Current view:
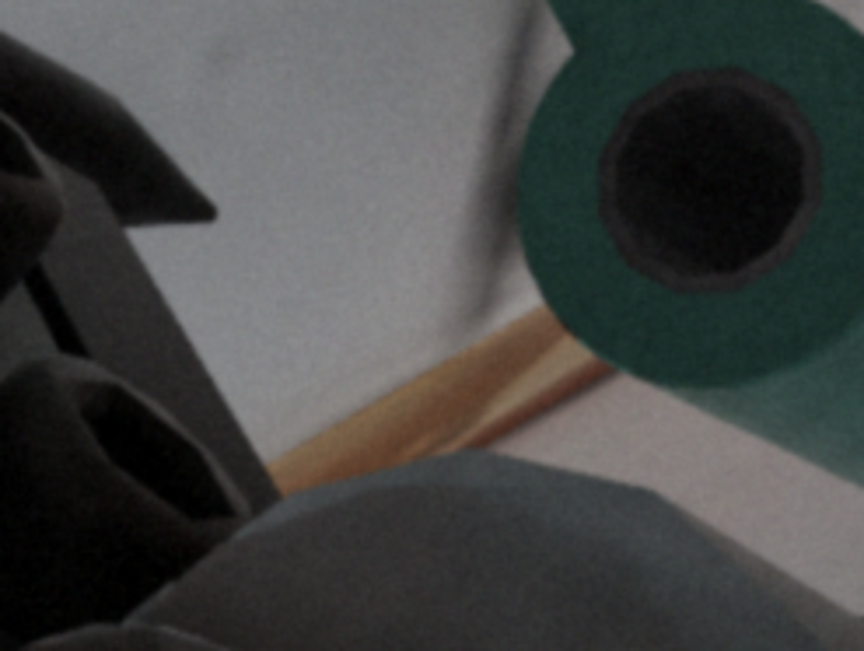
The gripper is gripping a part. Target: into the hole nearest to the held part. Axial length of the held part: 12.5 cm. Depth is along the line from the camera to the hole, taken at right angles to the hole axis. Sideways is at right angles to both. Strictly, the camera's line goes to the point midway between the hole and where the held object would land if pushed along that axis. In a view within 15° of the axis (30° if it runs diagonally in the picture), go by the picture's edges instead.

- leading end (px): (210, 214)
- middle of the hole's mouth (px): (707, 179)
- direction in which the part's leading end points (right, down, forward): [0.53, 0.27, 0.80]
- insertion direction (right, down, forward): [0.50, 0.29, 0.82]
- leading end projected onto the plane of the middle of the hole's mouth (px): (437, 318)
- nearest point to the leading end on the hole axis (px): (519, 45)
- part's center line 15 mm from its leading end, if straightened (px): (61, 145)
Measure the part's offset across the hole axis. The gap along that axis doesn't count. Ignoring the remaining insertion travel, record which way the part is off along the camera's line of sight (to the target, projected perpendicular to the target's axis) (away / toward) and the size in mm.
Away, 11.2 mm
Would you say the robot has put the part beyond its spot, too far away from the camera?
Yes
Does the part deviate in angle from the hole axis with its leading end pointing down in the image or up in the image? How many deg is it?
up, 2°
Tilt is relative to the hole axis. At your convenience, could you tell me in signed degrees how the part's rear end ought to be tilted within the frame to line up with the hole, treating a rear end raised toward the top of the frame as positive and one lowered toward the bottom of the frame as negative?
+2°
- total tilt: 2°
